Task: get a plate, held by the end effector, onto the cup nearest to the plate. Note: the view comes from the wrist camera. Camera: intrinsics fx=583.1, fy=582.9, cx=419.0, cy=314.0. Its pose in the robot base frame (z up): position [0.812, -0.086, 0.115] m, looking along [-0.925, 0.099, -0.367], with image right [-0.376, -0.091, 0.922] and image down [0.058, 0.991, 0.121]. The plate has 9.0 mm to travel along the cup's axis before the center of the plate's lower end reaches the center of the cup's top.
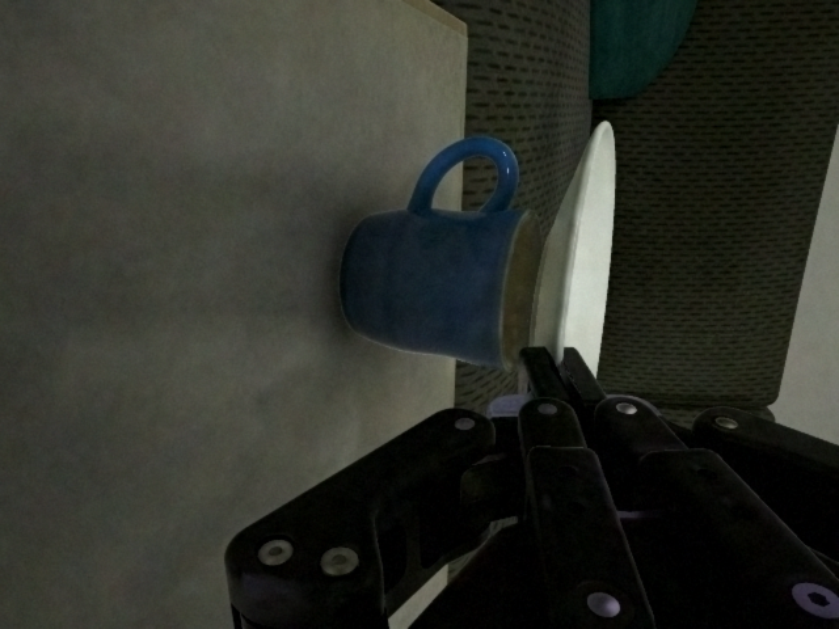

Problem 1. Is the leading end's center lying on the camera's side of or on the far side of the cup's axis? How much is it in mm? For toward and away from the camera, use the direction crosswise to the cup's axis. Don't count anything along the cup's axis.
Can't tell exactly from this view: probably between 2.0 mm to the camera's side and 9.0 mm to the far side. I'd look again from closer, or from another side.

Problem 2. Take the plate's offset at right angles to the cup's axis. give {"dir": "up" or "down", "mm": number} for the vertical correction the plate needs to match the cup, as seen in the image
{"dir": "up", "mm": 7.0}

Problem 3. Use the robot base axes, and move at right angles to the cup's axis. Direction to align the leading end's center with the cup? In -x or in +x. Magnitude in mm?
Unclear from this view: somewhere between 3.0 mm +x and 13.0 mm +x. A closer look or another angle would help.

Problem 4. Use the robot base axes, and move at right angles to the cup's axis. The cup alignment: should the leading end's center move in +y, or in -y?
-y

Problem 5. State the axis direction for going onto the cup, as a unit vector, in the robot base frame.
[0.00, 0.00, -1.00]

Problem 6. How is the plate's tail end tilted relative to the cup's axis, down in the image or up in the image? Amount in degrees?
0.4° up

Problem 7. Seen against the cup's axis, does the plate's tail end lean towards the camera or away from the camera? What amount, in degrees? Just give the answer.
0.1° away
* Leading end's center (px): (548, 312)
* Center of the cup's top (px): (524, 291)
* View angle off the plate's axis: 80.9°
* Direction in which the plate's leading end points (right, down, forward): [-0.92, -0.11, 0.37]
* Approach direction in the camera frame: [-0.92, -0.12, 0.37]
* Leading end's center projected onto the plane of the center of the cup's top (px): (525, 310)
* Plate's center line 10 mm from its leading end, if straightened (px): (574, 315)
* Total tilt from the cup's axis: 0.4°
